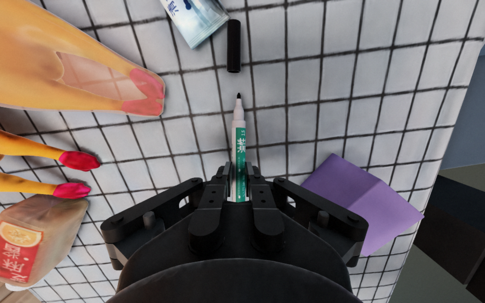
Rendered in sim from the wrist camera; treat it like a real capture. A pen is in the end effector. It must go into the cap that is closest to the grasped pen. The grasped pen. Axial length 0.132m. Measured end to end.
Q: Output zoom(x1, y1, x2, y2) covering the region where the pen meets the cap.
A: zoom(190, 40, 290, 140)
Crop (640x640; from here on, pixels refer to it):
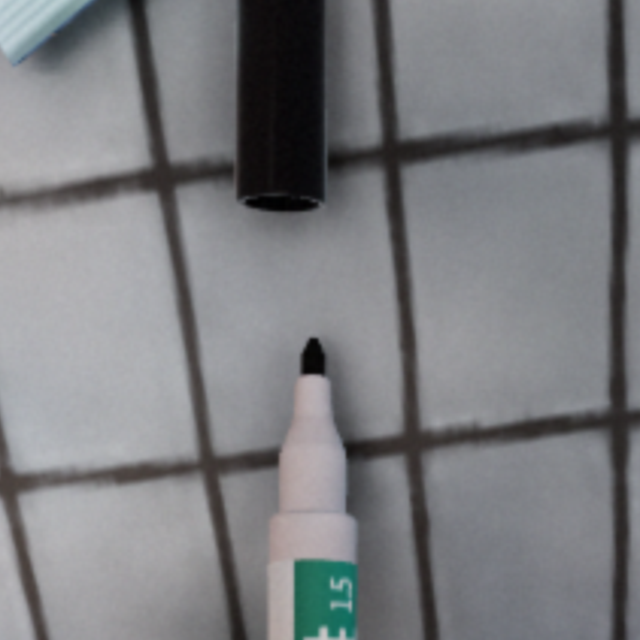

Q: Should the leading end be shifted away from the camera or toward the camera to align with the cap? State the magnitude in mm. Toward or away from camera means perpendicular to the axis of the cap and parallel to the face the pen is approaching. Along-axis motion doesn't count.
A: Can't tell exactly from this view: probably between 4.0 mm toward and 7.0 mm away. I'd look again from closer, or from another side.

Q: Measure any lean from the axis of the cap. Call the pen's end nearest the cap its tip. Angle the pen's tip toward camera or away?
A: toward

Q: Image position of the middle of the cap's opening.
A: [281, 204]

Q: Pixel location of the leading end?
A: [313, 339]

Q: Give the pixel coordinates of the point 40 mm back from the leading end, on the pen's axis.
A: [312, 568]

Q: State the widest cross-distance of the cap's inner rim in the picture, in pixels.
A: 72 px

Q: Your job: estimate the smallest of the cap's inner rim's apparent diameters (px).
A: 14 px

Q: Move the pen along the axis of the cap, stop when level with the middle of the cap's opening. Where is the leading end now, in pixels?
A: [314, 207]
